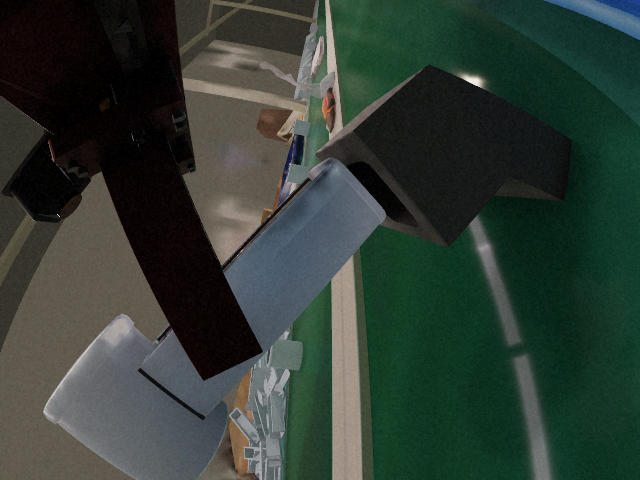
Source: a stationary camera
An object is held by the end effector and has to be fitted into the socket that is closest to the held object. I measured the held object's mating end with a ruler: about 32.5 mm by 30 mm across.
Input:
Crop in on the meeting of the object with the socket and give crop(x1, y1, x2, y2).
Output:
crop(90, 90, 480, 480)
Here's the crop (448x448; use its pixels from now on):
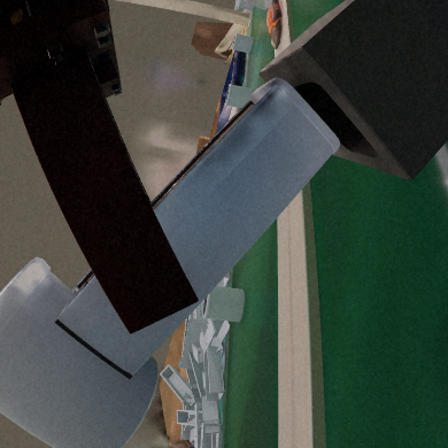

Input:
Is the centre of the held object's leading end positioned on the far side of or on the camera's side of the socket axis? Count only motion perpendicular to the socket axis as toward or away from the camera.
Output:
Far side

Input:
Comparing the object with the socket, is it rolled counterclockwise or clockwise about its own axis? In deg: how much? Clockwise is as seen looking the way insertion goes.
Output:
0°

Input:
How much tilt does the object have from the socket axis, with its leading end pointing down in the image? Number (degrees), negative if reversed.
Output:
-3

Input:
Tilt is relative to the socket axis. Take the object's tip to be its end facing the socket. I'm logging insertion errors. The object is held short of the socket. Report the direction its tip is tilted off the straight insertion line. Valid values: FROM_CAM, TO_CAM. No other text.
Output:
FROM_CAM

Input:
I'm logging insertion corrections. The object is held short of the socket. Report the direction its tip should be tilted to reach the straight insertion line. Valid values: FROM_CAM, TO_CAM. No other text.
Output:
TO_CAM

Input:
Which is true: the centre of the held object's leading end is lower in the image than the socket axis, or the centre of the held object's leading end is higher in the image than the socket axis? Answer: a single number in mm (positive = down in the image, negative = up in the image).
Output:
-10.1

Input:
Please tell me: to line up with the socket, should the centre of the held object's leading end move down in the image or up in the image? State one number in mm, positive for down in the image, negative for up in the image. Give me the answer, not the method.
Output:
10.1

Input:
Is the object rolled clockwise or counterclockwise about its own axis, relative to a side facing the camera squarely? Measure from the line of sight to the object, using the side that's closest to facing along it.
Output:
Clockwise

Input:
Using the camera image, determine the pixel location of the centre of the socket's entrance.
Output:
[334, 120]

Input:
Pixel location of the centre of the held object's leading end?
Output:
[296, 116]

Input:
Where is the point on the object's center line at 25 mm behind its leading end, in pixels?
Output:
[249, 166]

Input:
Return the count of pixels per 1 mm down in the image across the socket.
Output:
2.9

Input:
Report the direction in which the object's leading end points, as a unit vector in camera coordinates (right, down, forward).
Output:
[0.66, -0.72, 0.22]

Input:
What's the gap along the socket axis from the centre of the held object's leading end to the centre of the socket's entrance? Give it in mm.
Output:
7.2 mm

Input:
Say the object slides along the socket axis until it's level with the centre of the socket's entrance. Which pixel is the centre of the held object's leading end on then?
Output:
[310, 102]

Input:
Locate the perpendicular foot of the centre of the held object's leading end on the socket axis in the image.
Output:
[319, 134]
